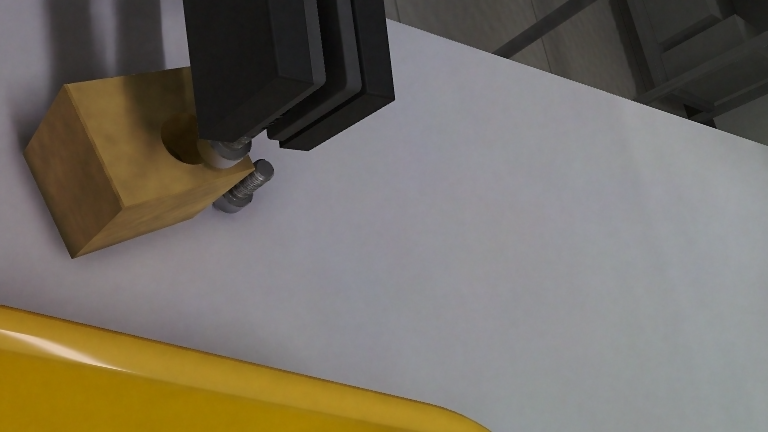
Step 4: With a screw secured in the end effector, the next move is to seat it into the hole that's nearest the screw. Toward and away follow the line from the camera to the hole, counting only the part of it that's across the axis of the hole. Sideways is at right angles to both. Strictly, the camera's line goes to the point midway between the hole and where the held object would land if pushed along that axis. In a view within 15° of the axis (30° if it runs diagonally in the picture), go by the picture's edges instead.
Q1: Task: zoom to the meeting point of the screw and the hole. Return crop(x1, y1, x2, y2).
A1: crop(140, 60, 290, 210)
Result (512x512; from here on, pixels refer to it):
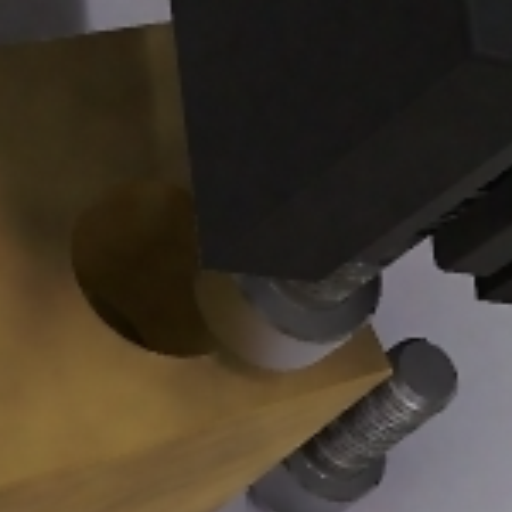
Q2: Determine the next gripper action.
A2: Swing the screw's upper end 2° up in the image and 4° farther from the camera, pivoting on its leading end. Move the screw 5 mm up in the image and 2 mm closer to the camera. Then slide it straight in.
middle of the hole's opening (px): [165, 267]
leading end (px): [265, 296]
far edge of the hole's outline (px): [222, 215]
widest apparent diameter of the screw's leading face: 167 px
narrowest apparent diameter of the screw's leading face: 135 px
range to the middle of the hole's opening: 14.4 cm
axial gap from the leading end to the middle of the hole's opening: 2 mm
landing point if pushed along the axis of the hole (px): [248, 312]
